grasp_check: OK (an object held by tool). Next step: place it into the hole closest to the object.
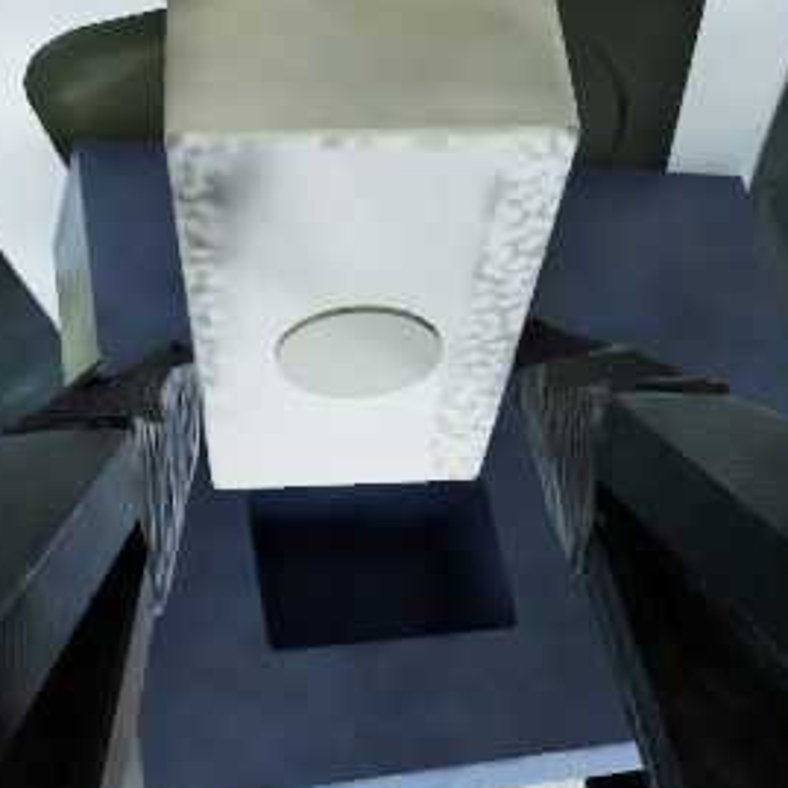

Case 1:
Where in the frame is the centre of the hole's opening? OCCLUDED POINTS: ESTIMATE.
(383, 558)

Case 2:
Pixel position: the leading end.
(342, 419)

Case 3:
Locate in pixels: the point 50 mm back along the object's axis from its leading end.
(357, 194)

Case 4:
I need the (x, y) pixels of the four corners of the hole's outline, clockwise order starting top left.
(244, 486), (483, 475), (518, 627), (269, 651)

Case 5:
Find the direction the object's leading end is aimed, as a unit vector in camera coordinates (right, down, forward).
[-0.04, 0.48, 0.88]

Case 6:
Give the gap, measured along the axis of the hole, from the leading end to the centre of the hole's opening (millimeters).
24.6 mm

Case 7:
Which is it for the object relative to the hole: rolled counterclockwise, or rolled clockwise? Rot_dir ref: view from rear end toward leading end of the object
Clockwise

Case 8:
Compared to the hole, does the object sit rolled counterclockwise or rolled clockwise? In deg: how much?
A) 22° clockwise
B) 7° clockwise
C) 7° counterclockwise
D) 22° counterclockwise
B

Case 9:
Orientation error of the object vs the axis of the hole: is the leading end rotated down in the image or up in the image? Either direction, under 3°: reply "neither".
neither

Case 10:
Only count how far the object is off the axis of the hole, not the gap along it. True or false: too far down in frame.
False

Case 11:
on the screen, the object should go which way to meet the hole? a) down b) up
a

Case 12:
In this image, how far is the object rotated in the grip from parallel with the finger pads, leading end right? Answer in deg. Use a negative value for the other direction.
-1

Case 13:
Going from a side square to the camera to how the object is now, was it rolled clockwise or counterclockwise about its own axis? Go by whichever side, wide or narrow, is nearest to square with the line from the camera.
Counterclockwise

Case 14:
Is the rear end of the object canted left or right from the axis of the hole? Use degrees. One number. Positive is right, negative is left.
-16

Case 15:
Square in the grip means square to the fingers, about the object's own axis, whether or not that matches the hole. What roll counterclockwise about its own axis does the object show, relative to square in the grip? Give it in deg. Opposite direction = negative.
+1
